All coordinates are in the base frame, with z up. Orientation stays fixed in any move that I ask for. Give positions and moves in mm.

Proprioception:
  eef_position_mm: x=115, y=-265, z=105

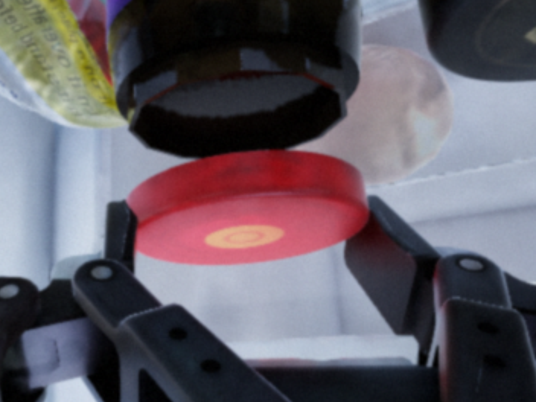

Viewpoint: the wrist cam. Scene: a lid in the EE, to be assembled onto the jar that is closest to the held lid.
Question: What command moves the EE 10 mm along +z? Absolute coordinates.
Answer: x=115, y=-265, z=115
